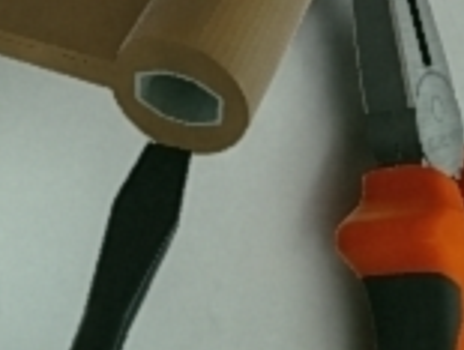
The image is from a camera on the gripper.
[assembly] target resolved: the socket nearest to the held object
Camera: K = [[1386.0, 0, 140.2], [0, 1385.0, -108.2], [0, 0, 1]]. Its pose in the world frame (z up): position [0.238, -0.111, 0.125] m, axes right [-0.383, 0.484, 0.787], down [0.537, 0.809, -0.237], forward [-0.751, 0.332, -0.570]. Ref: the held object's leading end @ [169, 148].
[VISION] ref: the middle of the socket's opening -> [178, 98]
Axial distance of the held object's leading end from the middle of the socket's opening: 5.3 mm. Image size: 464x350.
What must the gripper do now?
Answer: Tilt the held object's rear end 6.6 deg to the left, pivoting on its leading end. Move the held object 1.7 mm to the left and 1.6 mm toward the viewer. Then slide it straight in.

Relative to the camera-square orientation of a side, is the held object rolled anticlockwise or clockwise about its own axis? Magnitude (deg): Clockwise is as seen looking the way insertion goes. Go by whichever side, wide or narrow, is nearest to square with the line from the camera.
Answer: 12.4 deg anticlockwise

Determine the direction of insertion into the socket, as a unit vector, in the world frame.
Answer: [-1.00, 0.00, 0.00]

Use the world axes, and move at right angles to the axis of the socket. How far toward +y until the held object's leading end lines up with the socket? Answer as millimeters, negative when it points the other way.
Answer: -2.3

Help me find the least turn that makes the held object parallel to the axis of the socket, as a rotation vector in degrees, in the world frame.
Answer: [0, 4, -5]

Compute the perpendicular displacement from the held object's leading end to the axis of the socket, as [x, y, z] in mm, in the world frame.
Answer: [0.0, -2.3, 0.1]

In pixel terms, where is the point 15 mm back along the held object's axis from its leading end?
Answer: [127, 262]

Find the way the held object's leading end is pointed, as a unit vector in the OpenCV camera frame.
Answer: [0.28, -0.59, 0.75]

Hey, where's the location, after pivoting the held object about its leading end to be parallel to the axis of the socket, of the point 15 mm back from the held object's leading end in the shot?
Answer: [112, 254]

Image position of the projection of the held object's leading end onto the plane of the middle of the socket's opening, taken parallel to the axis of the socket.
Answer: [187, 115]
